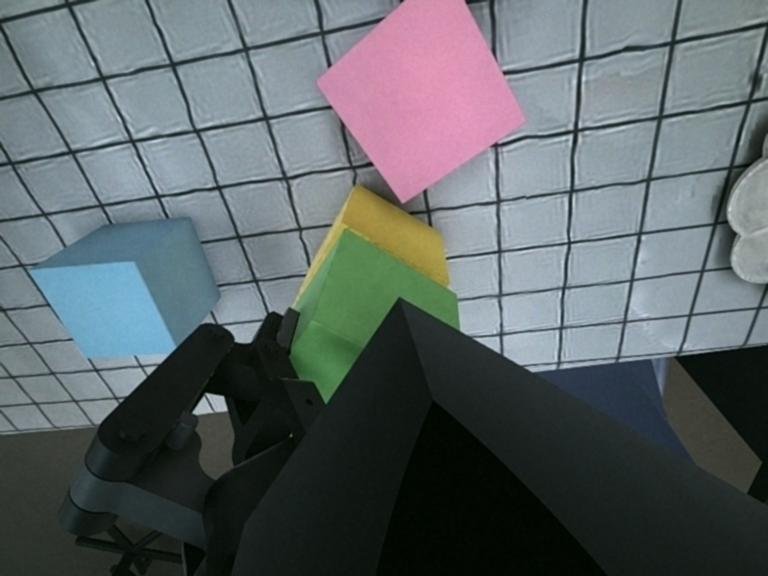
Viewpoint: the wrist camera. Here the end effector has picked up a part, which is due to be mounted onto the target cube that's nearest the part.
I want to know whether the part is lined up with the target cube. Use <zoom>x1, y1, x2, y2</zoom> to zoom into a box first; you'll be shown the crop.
<zoom>230, 130, 540, 440</zoom>
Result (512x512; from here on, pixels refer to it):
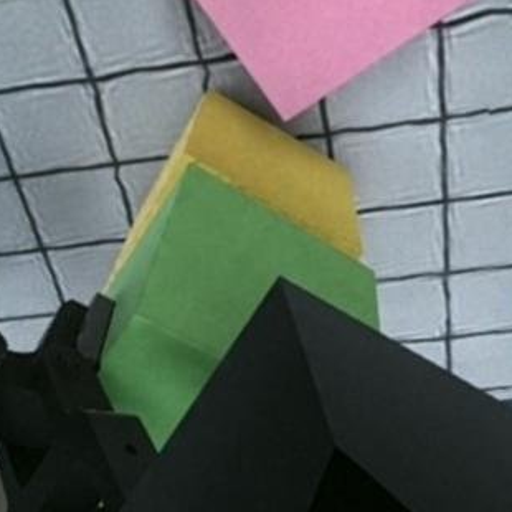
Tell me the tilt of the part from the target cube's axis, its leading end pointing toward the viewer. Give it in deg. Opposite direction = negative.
4
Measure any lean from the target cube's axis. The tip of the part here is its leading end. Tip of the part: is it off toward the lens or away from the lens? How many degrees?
Toward the lens, 4°
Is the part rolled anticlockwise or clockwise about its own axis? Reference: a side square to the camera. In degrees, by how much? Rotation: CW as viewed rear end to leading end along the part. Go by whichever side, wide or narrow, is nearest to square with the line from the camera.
clockwise, 22 deg
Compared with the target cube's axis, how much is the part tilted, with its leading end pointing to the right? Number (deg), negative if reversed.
1
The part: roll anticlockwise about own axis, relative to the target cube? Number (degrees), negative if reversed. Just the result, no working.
-2
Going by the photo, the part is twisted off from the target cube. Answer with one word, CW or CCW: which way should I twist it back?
CCW
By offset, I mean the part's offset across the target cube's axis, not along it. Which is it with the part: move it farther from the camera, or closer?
Move it farther from the camera, 4.3 mm.
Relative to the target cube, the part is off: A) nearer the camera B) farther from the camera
A
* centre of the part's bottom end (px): (228, 289)
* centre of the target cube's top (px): (225, 280)
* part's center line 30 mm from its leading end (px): (216, 350)
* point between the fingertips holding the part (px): (204, 380)
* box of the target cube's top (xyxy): [95, 151, 365, 384]
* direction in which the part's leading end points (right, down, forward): [0.09, -0.58, 0.81]
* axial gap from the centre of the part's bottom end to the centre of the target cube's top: 11.4 mm
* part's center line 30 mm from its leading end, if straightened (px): (219, 345)
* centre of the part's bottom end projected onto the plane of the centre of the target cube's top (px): (231, 271)
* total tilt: 4 deg
